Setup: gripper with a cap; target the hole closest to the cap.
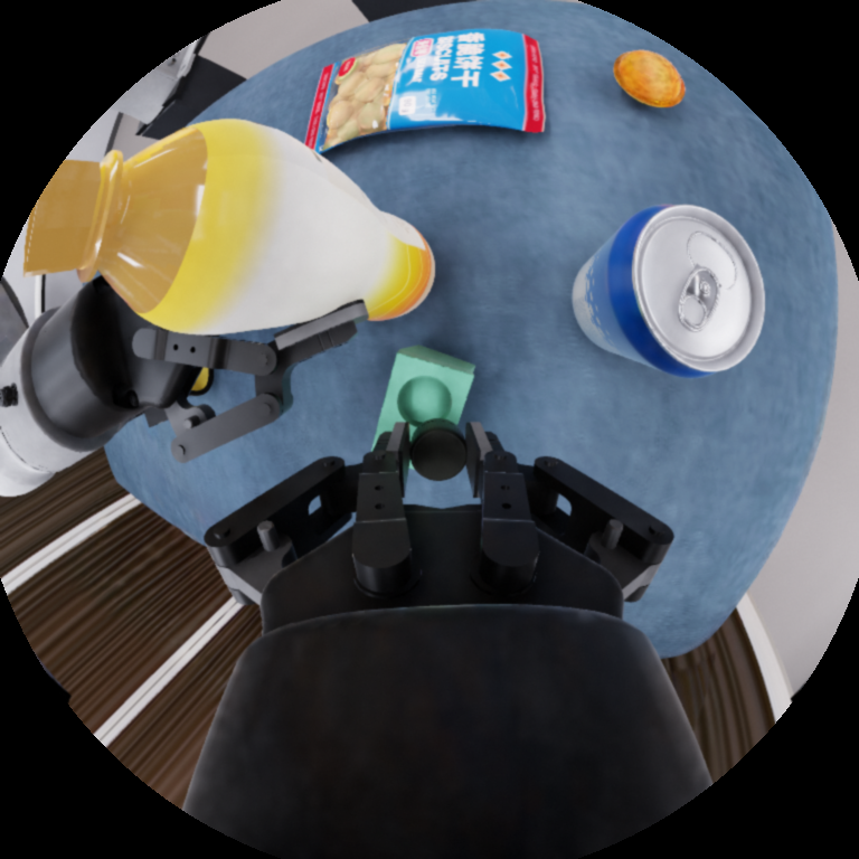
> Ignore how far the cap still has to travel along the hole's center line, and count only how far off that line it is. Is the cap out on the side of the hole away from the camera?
Yes
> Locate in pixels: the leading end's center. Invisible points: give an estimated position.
(437, 443)
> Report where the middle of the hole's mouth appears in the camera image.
(424, 402)
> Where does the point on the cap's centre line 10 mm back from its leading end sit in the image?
(438, 451)
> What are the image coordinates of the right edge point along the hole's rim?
(451, 401)
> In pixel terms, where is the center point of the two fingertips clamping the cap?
(437, 445)
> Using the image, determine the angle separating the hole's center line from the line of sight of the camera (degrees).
15.9
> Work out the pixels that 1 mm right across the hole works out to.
1.8
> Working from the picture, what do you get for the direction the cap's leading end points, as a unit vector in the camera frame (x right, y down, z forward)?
[-0.02, -0.35, 0.94]
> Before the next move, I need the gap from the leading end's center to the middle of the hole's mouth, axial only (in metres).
0.0143
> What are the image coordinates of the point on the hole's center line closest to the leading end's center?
(424, 410)
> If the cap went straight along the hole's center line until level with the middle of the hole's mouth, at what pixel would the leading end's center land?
(437, 433)
